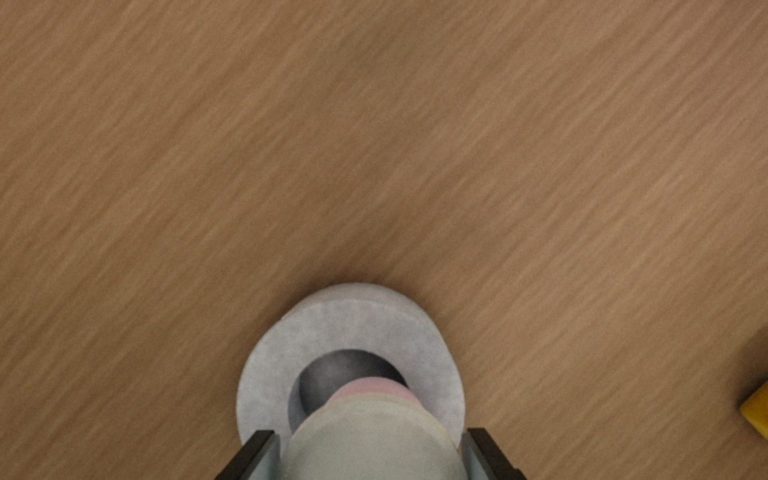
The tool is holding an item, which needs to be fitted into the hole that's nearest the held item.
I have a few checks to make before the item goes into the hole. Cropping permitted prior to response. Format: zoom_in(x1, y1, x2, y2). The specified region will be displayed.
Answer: zoom_in(250, 170, 560, 480)
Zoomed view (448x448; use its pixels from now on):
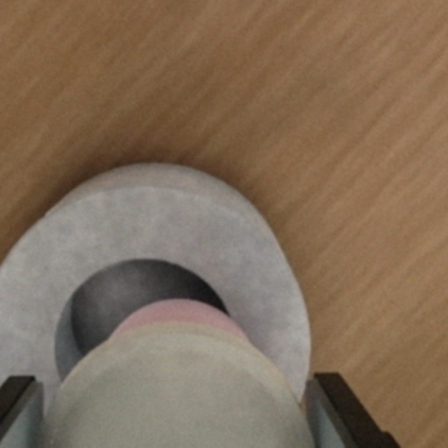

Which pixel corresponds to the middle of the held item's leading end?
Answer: (178, 381)

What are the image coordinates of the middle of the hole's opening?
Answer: (144, 348)

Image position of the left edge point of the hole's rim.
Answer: (54, 337)

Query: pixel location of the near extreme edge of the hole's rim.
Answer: (155, 258)

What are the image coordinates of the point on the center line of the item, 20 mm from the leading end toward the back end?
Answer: (177, 413)

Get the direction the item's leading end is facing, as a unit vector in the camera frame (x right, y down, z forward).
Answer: [-0.01, 0.06, 1.00]

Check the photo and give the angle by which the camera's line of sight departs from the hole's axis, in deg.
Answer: 24

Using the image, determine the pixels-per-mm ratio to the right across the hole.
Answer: 3.6

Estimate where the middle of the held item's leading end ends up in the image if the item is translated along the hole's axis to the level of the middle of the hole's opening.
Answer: (178, 377)

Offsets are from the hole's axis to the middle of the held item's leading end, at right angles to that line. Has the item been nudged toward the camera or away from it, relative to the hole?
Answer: Away from it

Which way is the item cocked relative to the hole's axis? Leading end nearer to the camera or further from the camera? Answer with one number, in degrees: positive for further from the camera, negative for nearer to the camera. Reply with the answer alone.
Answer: 6
